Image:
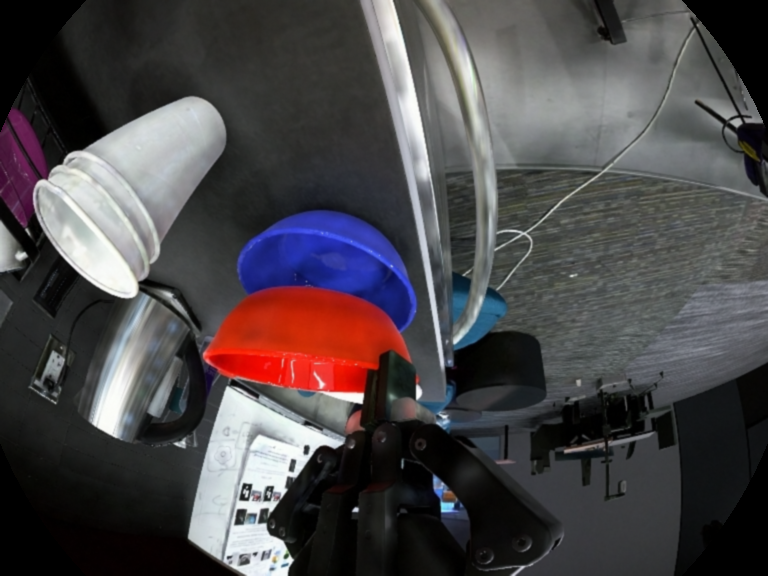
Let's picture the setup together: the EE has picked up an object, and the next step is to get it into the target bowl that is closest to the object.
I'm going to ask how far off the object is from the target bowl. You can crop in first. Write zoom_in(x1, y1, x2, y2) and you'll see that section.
zoom_in(150, 100, 480, 430)
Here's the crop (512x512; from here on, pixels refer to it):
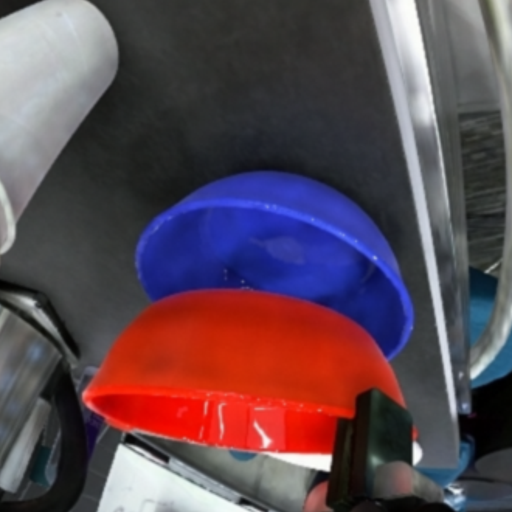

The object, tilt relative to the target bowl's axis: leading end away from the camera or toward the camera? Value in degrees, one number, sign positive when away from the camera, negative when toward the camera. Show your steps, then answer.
If it were straight, the object would be seen about 62° from end-on
It's seen about 70° from end-on
Its rear end leans 70 - 62 = 8° away from the camera, so its leading end points toward the camera
So: -8

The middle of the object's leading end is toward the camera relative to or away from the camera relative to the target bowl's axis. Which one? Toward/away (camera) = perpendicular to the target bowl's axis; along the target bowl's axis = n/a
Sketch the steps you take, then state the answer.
Leading end at (257, 337), target bowl at (267, 311)
Gap along the axis ≈ 18.6 mm
Pushed straight in, it lands at (268, 304)
Its miss has a component of 6.9 px toward the camera
Scale that way ≈ 1.09 px/mm
Offset = 6.9 / 1.09 = 6.3 mm
So: Toward

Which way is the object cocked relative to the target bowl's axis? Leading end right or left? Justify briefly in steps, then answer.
Leading end at (257, 337)
30 mm back along its center line: (250, 402)
If it were straight, that would be at (239, 397)
The difference has a component of 11.9 px right
At about 2.35 px/mm, that's 11.9 / 2.35 = 5.1 mm
Its rear end leans asin(5.1 / 30) = 10° that way, so its leading end points left
So: Left

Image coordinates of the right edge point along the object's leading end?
(364, 352)
